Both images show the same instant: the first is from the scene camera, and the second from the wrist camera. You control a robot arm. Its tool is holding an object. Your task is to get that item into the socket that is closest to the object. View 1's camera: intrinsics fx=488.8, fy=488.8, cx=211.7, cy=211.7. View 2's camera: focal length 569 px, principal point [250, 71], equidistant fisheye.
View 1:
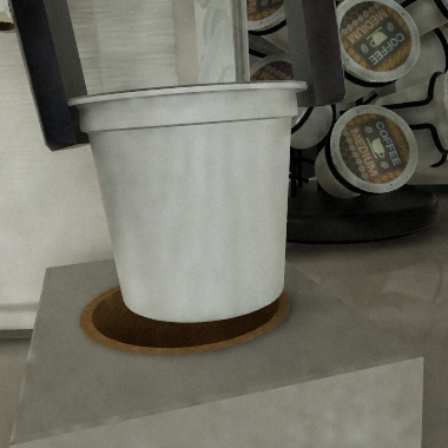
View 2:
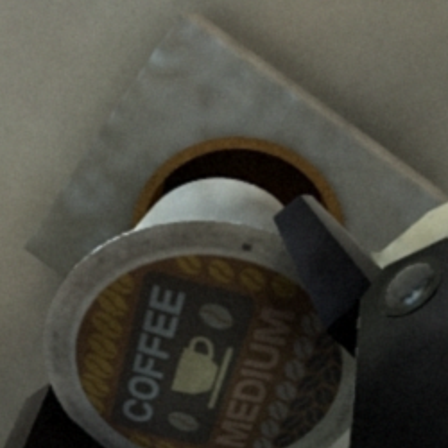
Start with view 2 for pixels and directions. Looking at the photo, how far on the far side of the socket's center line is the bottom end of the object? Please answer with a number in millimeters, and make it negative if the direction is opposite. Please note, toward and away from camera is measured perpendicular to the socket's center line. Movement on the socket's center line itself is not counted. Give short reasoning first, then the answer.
View 2: leading end at [219, 255], socket at [237, 241]
View 1: leading end at [203, 291], socket at [186, 303]
Let g be the gap along the axis, d the offset away from view 2's camera, and s the offset to the right in view 2
s ≈ -3.5 mm
In view 2 it looks 3.5 mm out along the axis: 0.38 g + 0.92 d + 0.03 s = 3.5
In view 1 it looks 2.3 mm out along the axis: 0.93 g + 0.23 d + 0.29 s = 2.3
Solving: g = 2.9 mm, d = 2.7 mm
Answer: 2.7

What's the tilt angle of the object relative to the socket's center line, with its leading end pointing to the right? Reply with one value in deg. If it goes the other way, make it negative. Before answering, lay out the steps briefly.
Leading end at [219, 255]
30 mm back along its center line: [212, 325]
If it were straight, that would be at [207, 323]
The difference has a component of 4.5 px to the right
At about 5.83 px/mm, that's 4.5 / 5.83 = 0.8 mm
Its back end leans asin(0.8 / 30) = 2° that way, so its leading end points to the left
Answer: -2

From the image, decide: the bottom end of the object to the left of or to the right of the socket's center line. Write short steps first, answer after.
Leading end at [219, 255], socket at [237, 241]
Gap along the axis ≈ 3.0 mm
Pushed straight in, it lands at [220, 250]
Its miss has a component of 15.5 px to the left
Scale that way ≈ 4.46 px/mm
Offset = 15.5 / 4.46 = 3.5 mm
Answer: left

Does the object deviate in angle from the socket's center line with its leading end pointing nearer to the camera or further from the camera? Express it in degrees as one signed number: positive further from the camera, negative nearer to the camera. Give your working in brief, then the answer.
If it were straight, the object would be seen about 24° from end-on
It's seen about 24° from end-on
Its back end leans 24 - 24 = 0°
Answer: 0
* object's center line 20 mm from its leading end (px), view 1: [196, 207]
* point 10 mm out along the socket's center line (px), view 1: [183, 263]
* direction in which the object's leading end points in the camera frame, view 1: [0.07, 0.98, 0.18]
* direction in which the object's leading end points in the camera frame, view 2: [-0.01, -0.10, 0.99]
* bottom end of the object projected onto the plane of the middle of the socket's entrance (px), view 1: [204, 303]
